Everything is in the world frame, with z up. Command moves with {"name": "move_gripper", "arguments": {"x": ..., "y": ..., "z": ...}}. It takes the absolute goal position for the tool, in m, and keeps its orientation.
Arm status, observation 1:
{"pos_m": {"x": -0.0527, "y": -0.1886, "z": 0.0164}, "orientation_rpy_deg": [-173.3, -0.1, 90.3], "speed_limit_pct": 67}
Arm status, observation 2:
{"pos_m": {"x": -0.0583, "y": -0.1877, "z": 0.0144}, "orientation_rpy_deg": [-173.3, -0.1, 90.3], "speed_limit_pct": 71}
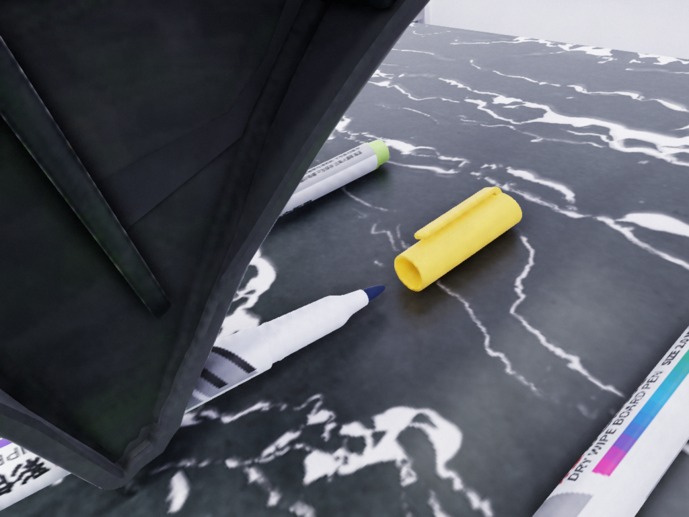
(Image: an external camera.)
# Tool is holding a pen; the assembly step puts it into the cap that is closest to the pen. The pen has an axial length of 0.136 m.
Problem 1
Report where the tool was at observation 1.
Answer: {"x": -0.0527, "y": -0.1886, "z": 0.0164}
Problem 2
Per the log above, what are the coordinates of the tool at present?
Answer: {"x": -0.0583, "y": -0.1877, "z": 0.0144}
